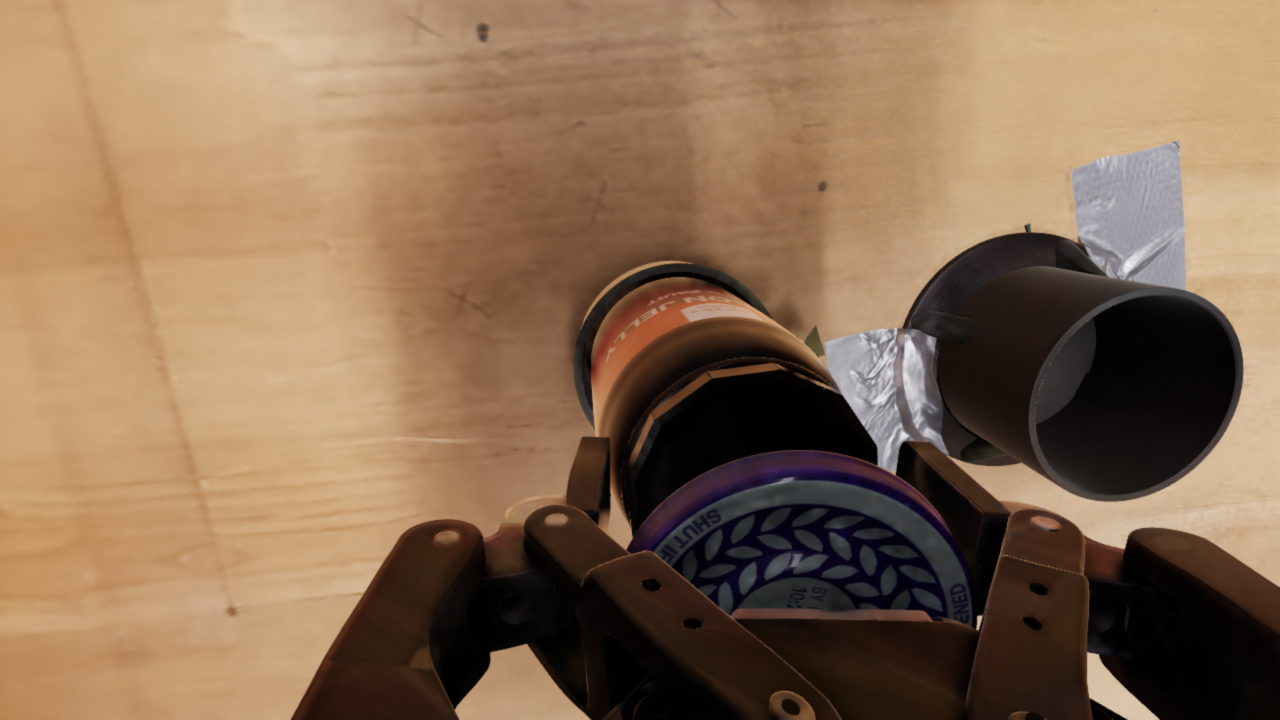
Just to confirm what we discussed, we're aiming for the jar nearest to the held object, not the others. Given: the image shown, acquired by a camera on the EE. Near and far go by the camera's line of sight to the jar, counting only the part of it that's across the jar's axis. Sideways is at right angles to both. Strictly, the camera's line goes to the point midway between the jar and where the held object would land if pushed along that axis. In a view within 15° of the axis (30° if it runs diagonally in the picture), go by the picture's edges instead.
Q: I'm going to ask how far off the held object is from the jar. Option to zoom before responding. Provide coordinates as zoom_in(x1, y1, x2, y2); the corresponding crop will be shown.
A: zoom_in(500, 160, 1060, 720)
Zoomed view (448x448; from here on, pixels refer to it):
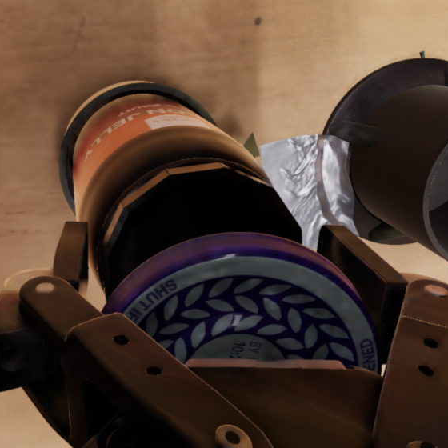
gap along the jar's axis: 28.6 mm
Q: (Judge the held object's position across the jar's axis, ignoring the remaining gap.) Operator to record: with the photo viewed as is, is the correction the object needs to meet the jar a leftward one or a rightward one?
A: Rightward
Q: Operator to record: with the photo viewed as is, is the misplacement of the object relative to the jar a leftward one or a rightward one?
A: Leftward
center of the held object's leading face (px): [229, 359]
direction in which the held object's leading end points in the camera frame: [0.00, -0.28, 0.96]
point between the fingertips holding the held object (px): [196, 241]
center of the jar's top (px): [205, 268]
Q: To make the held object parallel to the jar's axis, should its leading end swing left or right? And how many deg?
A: left, 6 degrees
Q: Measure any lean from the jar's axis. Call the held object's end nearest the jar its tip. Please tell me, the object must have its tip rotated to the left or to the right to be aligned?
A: To the left.
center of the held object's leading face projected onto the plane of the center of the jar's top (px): [199, 299]
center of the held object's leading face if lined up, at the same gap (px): [237, 322]
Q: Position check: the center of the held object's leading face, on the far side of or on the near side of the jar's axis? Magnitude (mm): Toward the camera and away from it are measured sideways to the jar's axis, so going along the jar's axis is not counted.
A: far side, 8.0 mm
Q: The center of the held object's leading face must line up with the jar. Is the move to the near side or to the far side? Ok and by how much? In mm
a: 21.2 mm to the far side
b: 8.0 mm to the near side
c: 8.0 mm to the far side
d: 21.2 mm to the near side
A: b
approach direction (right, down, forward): [-0.09, -0.24, 0.97]
